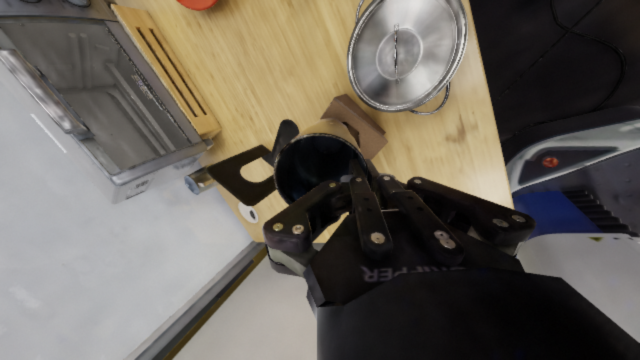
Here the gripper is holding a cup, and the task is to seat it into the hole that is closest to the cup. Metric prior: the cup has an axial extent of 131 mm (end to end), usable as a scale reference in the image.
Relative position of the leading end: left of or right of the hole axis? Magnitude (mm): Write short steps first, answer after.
Leading end at (329, 136), hole at (339, 143)
Gap along the axis ≈ 4.1 mm
Pushed straight in, it lands at (329, 135)
Its miss has a component of 10.6 px left
Scale that way ≈ 0.69 px/mm
Offset = 10.6 / 0.69 = 15.4 mm
Answer: Left, 15.4 mm

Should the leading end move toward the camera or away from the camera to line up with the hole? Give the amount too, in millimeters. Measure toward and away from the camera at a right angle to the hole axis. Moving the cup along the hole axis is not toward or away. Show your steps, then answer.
Leading end at (329, 136), hole at (339, 143)
Gap along the axis ≈ 4.1 mm
Pushed straight in, it lands at (329, 135)
Its miss has a component of 6.5 px toward the camera
Scale that way ≈ 0.68 px/mm
Offset = 6.5 / 0.68 = 9.6 mm
Answer: Away, 9.6 mm

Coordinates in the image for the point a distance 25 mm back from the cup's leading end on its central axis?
(328, 141)

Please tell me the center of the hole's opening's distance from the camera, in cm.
27.8 cm

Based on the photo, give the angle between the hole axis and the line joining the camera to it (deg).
17 deg

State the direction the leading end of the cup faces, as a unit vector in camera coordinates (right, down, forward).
[0.10, -0.48, 0.87]

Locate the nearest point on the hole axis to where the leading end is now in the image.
(339, 143)

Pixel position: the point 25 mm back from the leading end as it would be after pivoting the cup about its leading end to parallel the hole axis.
(328, 141)
